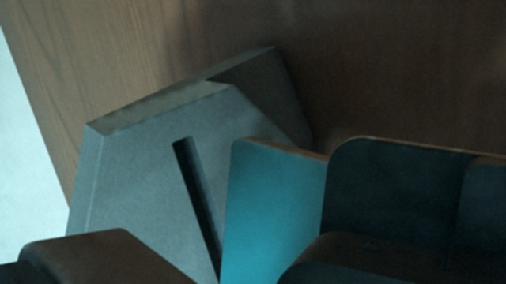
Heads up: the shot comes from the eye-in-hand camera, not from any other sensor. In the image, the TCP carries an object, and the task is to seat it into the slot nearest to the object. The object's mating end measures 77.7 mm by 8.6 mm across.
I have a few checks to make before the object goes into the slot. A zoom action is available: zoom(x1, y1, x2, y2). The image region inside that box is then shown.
zoom(120, 24, 380, 284)
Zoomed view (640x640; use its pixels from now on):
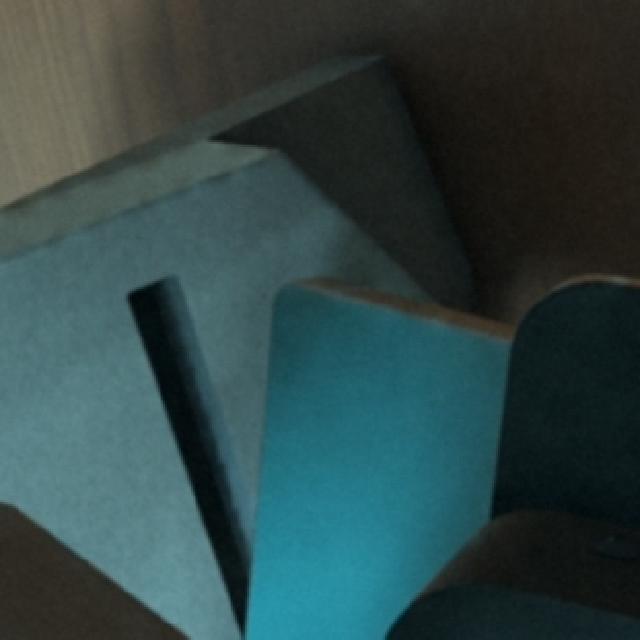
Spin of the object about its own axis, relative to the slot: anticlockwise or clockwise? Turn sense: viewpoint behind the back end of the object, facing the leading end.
Clockwise
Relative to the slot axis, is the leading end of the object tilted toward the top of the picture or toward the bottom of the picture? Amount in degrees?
Up, 4 degrees
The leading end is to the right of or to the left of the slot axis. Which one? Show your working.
Leading end at (272, 503), slot at (217, 481)
Gap along the axis ≈ 26.1 mm
Pushed straight in, it lands at (213, 462)
Its miss has a component of 3.4 px to the left
Scale that way ≈ 5.17 px/mm
Offset = 3.4 / 5.17 = 0.7 mm
So: Left
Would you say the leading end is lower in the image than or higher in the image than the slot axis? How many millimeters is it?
Higher, 3.8 mm
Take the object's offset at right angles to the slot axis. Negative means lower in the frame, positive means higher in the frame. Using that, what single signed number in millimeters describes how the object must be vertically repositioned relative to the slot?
-3.8 mm
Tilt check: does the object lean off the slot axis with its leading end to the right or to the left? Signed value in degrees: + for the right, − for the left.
-18
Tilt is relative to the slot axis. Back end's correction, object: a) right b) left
b
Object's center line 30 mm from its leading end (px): (406, 563)
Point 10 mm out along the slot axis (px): (238, 497)
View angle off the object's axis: 47 degrees
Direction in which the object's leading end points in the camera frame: [-0.69, -0.19, 0.69]
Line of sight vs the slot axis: 28 degrees
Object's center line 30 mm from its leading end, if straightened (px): (357, 562)
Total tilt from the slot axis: 18 degrees
